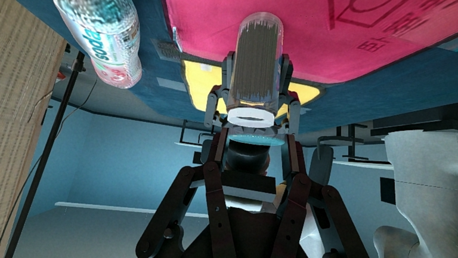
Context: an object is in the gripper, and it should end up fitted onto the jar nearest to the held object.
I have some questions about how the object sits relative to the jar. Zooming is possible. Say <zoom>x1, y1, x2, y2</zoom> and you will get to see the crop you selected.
<zoom>210, 70, 330, 190</zoom>
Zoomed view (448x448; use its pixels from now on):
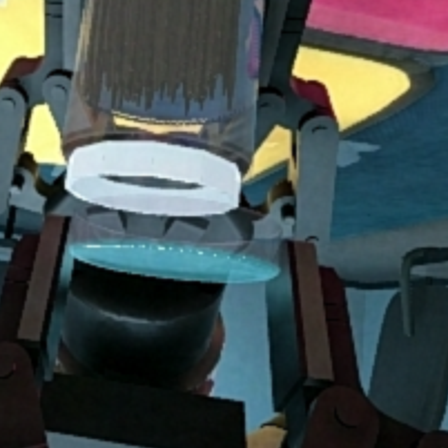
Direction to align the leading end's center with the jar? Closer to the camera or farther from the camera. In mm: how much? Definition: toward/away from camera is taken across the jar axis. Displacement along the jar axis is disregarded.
Hard to tell from this view: somewhere between 5.0 mm closer and 7.0 mm farther. A closer look or another angle would help.
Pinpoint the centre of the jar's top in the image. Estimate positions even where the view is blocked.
(149,197)
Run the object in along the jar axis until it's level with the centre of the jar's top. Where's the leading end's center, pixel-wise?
(177,196)
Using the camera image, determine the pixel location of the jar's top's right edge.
(237,206)
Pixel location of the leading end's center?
(174,222)
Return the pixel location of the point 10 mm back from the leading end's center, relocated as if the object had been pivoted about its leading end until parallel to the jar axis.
(170,258)
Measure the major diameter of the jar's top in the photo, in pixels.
173 px
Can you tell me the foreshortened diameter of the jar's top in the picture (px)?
40 px
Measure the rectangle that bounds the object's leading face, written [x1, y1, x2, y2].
[73, 194, 282, 242]
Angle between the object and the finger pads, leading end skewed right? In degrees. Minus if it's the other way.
0
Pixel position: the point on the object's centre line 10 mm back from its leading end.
(170,258)
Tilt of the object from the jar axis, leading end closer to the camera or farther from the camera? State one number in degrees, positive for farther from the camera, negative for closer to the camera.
+1
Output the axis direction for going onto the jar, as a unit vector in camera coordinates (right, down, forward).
[0.14, -0.98, 0.17]
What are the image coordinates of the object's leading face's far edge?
(170,240)
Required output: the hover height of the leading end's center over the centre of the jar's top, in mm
7.1 mm
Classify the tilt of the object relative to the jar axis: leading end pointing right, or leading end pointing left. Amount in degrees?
Left, 1°
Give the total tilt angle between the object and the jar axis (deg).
1°
